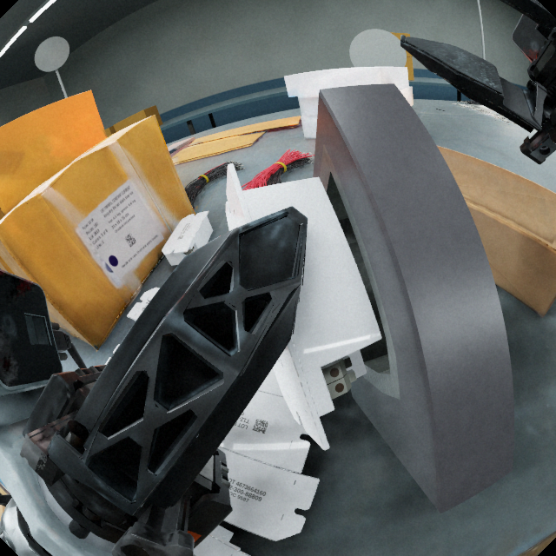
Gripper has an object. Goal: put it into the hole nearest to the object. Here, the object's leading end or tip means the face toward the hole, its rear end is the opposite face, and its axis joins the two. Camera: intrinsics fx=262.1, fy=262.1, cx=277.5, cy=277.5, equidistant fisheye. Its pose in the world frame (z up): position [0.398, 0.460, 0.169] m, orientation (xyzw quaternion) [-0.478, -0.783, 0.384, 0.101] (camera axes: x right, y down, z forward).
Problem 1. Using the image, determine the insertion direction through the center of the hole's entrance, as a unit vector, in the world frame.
[-0.66, 0.75, 0.00]
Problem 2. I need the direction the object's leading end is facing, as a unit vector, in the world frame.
[-0.80, 0.57, -0.17]
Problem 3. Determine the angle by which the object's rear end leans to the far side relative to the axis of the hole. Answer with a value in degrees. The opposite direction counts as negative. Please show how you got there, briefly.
If it were straight, the object would be seen about 80° from end-on
It's seen about 64° from end-on
Its rear end leans 80 - 64 = 16° to the near side, so its leading end points to the far side
=> -16
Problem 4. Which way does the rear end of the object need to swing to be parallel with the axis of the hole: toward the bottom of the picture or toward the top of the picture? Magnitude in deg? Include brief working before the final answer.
Leading end at (333, 287)
10 mm back along its center line: (307, 295)
If it were straight, that would be at (305, 294)
The difference has a component of 1.5 px toward the bottom of the picture
At about 2.98 px/mm, that's 1.5 / 2.98 = 0.5 mm
Its rear end leans asin(0.5 / 10) = 3° that way, so its leading end points toward the top of the picture
=> up, 3 deg
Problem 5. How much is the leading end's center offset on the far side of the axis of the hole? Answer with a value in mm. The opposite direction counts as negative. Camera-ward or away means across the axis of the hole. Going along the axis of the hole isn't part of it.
-0.7
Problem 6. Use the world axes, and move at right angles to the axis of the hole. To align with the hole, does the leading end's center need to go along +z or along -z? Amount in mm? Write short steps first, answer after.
Move toward the bottom of the picture ≈ 0.2 mm, along [0.56, 0.50, -0.66]
Move to the far side ≈ 0.7 mm, along [-0.50, -0.44, -0.75]
z: 0.2 × -0.66 + 0.7 × -0.75 = -0.7 mm
=> -z, 0.7 mm
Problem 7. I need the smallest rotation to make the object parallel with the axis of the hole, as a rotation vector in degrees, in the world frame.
[8, 7, -13]
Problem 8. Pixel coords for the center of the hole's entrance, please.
(351, 282)
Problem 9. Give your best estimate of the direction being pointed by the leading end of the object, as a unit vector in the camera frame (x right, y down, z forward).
[0.93, -0.28, 0.25]
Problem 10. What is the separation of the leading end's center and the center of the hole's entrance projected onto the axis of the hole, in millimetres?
6.8 mm
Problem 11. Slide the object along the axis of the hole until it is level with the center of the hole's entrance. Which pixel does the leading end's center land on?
(352, 281)
